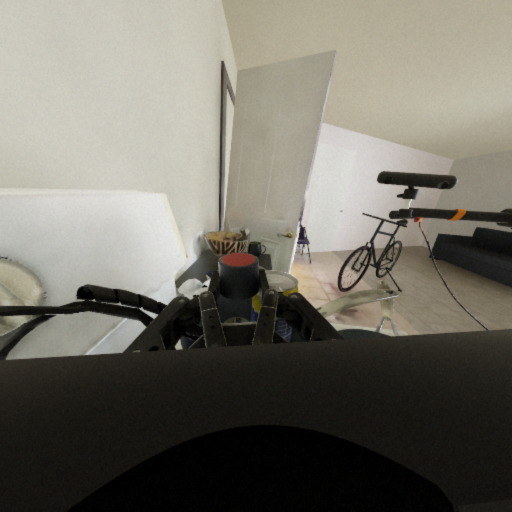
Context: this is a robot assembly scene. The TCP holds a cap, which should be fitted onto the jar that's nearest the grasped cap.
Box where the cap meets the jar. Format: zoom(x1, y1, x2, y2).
zoom(190, 250, 310, 370)
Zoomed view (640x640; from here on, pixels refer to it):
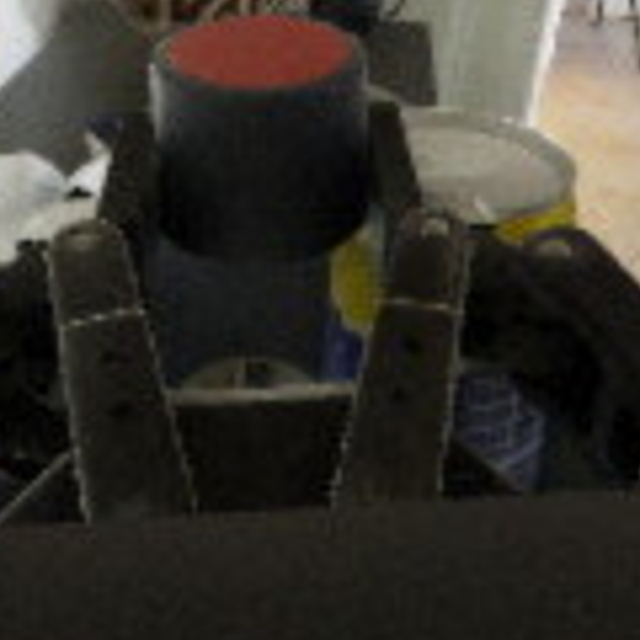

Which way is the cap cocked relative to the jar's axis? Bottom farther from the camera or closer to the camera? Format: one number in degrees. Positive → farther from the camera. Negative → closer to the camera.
3

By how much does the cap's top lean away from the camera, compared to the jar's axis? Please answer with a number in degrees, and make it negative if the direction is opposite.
-3

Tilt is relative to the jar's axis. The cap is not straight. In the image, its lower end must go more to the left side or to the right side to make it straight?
left

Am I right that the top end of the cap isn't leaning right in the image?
Yes
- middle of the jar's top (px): (251, 405)
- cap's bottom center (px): (263, 202)
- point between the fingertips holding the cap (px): (262, 143)
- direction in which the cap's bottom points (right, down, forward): [-0.02, 0.93, 0.37]
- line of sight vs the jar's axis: 50°
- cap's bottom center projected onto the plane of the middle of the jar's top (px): (251, 399)
